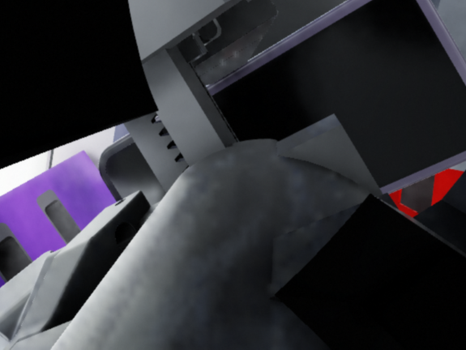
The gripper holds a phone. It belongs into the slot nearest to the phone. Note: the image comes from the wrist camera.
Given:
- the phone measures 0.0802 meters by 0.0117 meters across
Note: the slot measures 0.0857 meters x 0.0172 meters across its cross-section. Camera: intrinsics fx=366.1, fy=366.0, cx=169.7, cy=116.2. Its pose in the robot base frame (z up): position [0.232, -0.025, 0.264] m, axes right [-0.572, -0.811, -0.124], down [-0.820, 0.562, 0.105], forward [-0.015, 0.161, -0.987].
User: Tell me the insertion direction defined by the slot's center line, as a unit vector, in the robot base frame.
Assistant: [0.00, 1.00, 0.00]
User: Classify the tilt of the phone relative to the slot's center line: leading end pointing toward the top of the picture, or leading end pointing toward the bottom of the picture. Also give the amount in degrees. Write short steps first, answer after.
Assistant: Leading end at (132, 219)
50 mm back along its center line: (213, 178)
If it were straight, that would be at (210, 168)
The difference has a component of 9.3 px toward the bottom of the picture
At about 2.04 px/mm, that's 9.3 / 2.04 = 4.6 mm
Its rear end leans asin(4.6 / 50) = 5° that way, so its leading end points toward the top of the picture
Final answer: 5 degrees up
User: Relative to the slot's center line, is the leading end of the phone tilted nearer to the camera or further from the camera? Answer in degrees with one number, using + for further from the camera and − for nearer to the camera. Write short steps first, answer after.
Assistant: If it were straight, the phone would be seen about 67° from end-on
It's seen about 60° from end-on
Its rear end leans 67 - 60 = 7° nearer to the camera, so its leading end points further from the camera
Final answer: 7
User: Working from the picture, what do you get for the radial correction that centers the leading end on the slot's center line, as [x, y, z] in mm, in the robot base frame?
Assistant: [-10.9, 0.0, -0.8]
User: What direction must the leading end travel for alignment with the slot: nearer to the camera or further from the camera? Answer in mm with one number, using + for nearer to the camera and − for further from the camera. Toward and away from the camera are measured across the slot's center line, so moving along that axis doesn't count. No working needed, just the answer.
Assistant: -3.2
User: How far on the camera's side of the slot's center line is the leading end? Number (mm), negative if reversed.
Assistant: 3.2
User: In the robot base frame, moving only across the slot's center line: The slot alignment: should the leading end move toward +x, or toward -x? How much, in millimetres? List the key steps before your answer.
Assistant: Move toward the bottom of the picture ≈ 10.5 mm, along [-0.97, 0.00, 0.22]
Move further from the camera ≈ 3.2 mm, along [-0.22, 0.00, -0.97]
x: 10.5 × -0.97 + 3.2 × -0.22 = -10.9 mm
Final answer: 10.9 mm -x
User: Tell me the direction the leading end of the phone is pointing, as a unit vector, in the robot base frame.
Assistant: [0.06, 0.99, -0.15]
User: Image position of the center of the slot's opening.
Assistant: (95, 267)
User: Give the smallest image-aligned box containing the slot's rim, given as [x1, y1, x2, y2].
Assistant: [42, 198, 143, 341]
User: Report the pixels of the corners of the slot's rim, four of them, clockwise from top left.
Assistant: (42, 209), (56, 198), (143, 320), (137, 341)
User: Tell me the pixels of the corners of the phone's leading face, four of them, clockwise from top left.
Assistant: (94, 170), (103, 163), (167, 265), (162, 278)
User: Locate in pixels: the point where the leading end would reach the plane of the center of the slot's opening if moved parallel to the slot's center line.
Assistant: (83, 251)
